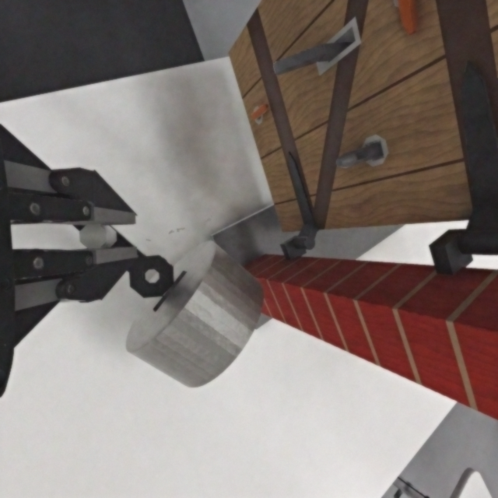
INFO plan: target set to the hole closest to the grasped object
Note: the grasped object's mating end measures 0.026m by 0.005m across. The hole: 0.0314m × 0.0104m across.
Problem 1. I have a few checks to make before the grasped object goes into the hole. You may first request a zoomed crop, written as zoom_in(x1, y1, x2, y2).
zoom_in(30, 210, 200, 380)
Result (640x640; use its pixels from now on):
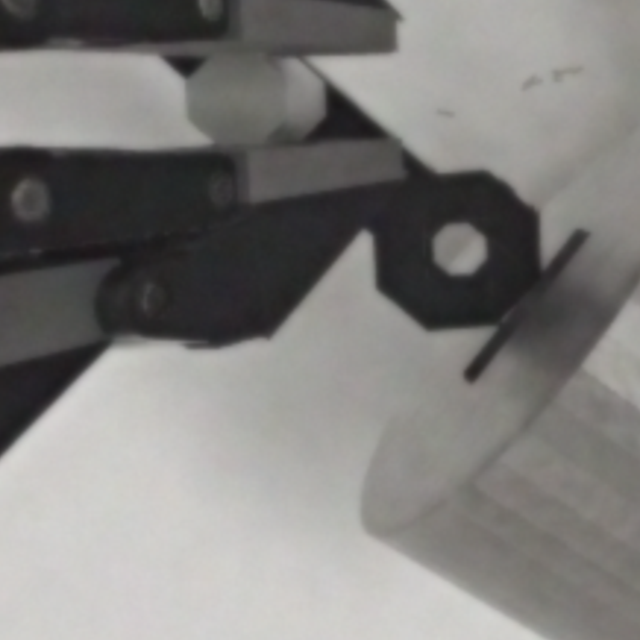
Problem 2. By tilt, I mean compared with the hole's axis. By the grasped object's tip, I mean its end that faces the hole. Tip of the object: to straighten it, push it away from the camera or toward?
Away
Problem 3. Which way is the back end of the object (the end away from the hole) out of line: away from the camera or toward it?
Away from the camera
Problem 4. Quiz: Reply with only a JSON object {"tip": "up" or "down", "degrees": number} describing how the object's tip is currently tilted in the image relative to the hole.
{"tip": "down", "degrees": 4}
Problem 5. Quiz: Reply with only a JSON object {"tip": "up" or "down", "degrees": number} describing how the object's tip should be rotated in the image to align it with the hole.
{"tip": "up", "degrees": 4}
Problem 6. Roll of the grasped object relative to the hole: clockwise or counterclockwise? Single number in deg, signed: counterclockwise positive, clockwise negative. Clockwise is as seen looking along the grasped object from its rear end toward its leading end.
-11
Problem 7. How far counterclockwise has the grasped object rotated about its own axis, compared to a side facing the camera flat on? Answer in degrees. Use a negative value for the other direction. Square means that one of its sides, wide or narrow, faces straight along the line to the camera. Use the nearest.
-10
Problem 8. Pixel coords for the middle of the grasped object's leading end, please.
(519, 299)
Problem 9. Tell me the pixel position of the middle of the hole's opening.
(526, 303)
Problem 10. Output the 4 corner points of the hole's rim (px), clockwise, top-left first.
(576, 227), (591, 232), (471, 386), (461, 374)
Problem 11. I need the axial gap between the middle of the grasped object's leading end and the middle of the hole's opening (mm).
1.9
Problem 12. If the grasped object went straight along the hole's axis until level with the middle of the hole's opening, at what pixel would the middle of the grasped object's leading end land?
(528, 306)
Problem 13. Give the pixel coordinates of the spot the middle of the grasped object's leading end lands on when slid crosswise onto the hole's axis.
(517, 297)
